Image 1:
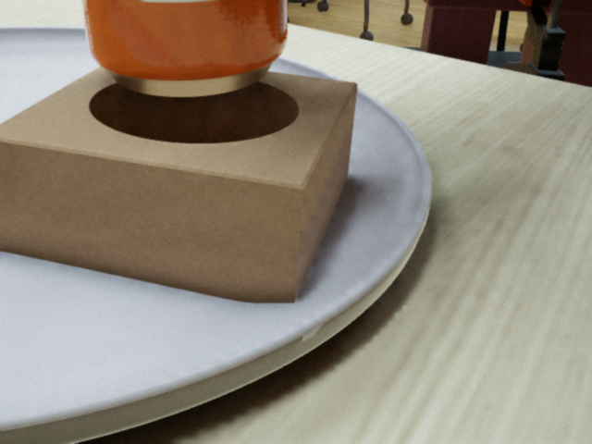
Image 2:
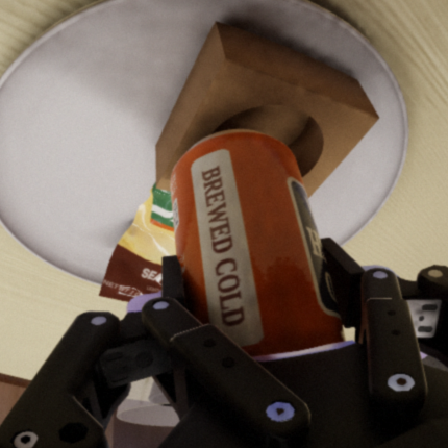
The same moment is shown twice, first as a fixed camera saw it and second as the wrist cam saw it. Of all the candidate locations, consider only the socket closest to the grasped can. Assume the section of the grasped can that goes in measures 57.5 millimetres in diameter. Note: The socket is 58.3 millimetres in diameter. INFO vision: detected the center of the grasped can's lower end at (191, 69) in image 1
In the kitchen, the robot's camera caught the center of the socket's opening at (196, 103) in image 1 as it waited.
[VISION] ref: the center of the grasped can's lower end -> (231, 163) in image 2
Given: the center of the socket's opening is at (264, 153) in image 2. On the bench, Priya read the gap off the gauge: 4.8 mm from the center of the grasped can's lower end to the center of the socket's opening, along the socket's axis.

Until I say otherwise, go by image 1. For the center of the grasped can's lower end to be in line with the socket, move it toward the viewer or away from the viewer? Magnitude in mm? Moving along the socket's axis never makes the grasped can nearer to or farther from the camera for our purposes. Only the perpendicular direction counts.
16.5 mm toward
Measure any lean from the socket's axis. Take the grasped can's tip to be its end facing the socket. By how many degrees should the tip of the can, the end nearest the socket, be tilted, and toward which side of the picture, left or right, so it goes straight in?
4° to the left
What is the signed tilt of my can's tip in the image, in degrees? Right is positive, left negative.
4°
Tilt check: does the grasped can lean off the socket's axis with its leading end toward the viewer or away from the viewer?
away
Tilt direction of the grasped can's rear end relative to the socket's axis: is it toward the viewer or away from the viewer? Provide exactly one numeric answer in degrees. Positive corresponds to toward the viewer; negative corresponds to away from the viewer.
+2
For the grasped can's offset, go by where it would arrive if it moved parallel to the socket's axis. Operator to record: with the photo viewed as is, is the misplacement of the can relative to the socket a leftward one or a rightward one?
Leftward
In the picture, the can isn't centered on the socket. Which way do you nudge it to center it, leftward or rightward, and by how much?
Rightward, 1.4 mm
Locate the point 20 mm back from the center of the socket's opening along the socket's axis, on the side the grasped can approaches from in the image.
(196, 32)
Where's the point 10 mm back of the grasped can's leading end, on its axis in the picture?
(188, 36)
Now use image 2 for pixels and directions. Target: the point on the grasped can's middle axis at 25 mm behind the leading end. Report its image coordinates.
(240, 208)
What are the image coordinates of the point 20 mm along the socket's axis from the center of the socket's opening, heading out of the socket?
(272, 186)
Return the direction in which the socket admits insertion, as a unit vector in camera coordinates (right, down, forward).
[-0.03, -0.76, 0.65]
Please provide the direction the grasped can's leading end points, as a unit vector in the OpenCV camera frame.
[-0.07, -0.80, 0.60]
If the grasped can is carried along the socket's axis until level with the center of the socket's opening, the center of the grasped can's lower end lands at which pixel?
(229, 156)
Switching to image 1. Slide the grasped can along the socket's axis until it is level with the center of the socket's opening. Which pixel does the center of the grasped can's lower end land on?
(191, 85)
